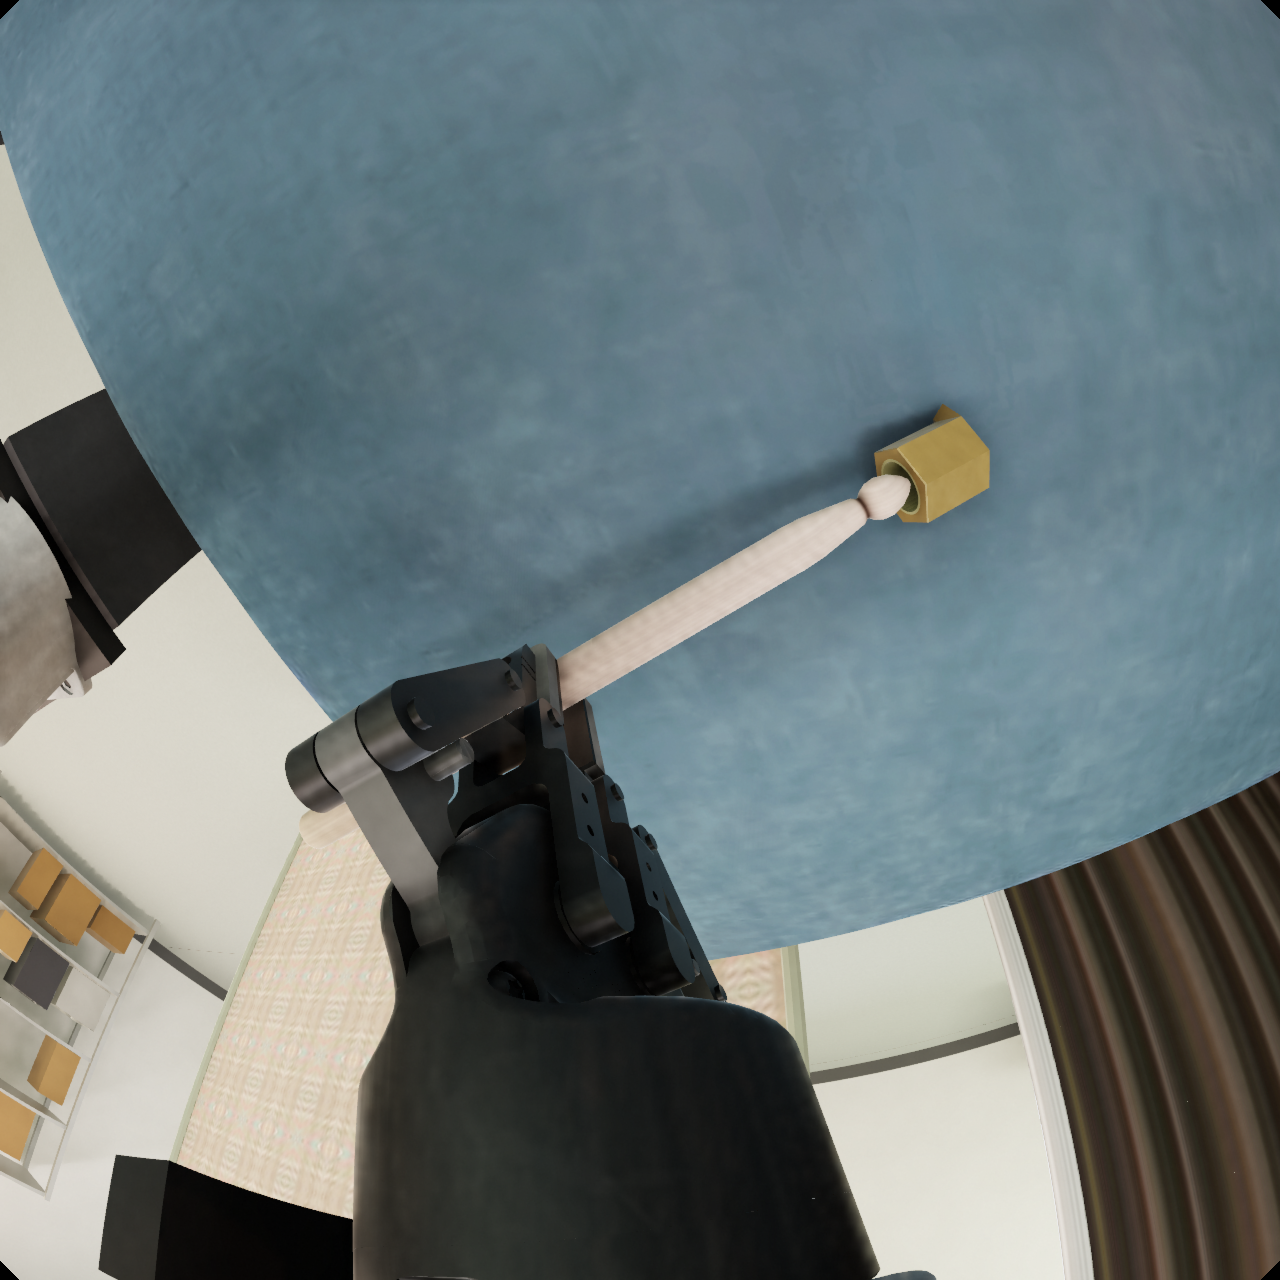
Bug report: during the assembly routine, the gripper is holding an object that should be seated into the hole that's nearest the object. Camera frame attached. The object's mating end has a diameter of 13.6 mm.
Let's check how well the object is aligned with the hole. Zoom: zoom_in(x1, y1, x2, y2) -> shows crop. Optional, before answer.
zoom_in(780, 410, 990, 620)
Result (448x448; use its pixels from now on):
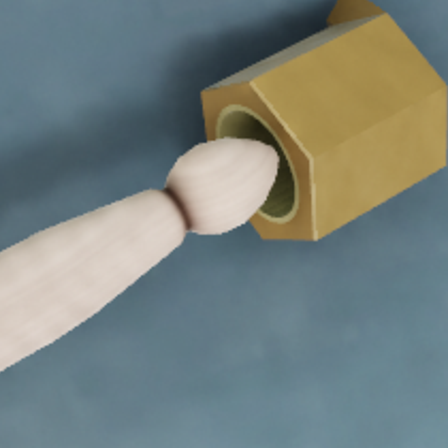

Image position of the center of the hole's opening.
[256, 164]

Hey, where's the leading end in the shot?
[275, 152]

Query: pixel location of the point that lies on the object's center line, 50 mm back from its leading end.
[6, 311]

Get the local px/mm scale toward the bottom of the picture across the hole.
6.4

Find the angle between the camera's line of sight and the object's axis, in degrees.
64.9 degrees

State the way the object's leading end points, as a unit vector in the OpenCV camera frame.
[0.86, -0.51, -0.07]

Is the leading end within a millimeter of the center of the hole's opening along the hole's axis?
Yes

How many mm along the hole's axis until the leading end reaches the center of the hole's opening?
0.3 mm

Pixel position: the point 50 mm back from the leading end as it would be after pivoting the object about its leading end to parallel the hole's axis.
[8, 295]

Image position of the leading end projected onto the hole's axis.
[255, 165]

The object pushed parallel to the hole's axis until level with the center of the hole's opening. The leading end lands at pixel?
[276, 151]

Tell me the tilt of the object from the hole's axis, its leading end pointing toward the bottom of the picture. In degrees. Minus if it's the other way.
-2.3

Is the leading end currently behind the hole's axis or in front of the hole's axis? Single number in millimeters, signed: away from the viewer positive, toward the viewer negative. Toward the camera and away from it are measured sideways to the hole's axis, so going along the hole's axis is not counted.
-7.4

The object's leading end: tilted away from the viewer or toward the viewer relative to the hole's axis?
Toward

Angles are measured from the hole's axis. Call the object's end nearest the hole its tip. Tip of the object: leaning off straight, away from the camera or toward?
Toward

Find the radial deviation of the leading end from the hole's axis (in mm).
7.4 mm
